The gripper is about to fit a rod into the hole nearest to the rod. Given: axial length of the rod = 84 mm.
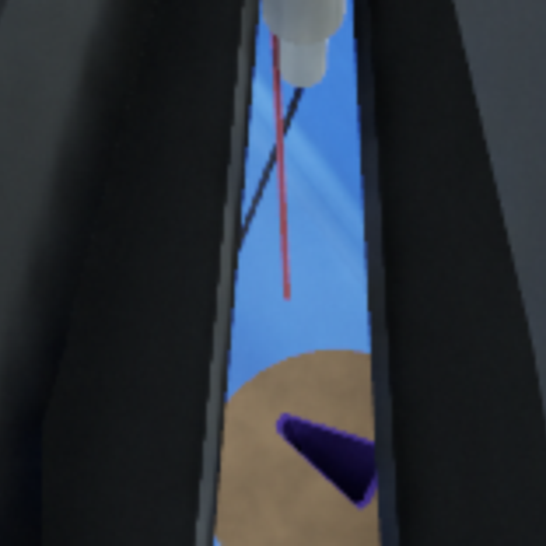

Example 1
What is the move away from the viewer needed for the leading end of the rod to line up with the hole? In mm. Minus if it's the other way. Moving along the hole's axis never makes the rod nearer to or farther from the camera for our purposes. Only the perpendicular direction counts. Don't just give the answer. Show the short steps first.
Leading end at (257, 286), hole at (322, 460)
Gap along the axis ≈ 9.8 mm
Pushed straight in, it lands at (293, 369)
Its miss has a component of 95.5 px away from the viewer
Scale that way ≈ 13.78 px/mm
Offset = 95.5 / 13.78 = 6.9 mm
So: -6.9
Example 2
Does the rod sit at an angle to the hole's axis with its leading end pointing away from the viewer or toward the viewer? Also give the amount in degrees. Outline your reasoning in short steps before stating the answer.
Leading end at (257, 286)
20 mm back along its center line: (256, 103)
If it were straight, that would be at (174, 92)
The difference has a component of 36.5 px toward the viewer
At about 14.02 px/mm, that's 36.5 / 14.02 = 2.6 mm
Its back end leans asin(2.6 / 20) = 7° that way, so its leading end points away from the viewer
So: away, 7°
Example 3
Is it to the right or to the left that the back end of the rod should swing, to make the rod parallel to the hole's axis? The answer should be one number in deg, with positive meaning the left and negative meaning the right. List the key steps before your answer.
Leading end at (257, 286)
20 mm back along its center line: (256, 103)
If it were straight, that would be at (174, 92)
The difference has a component of 70.4 px to the right
At about 18.12 px/mm, that's 70.4 / 18.12 = 3.9 mm
Its back end leans asin(3.9 / 20) = 11° that way, so its leading end points to the left
So: 11
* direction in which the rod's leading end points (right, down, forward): [0.02, 0.64, 0.77]
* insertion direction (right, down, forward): [0.25, 0.67, 0.70]
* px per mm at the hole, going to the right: 16.1
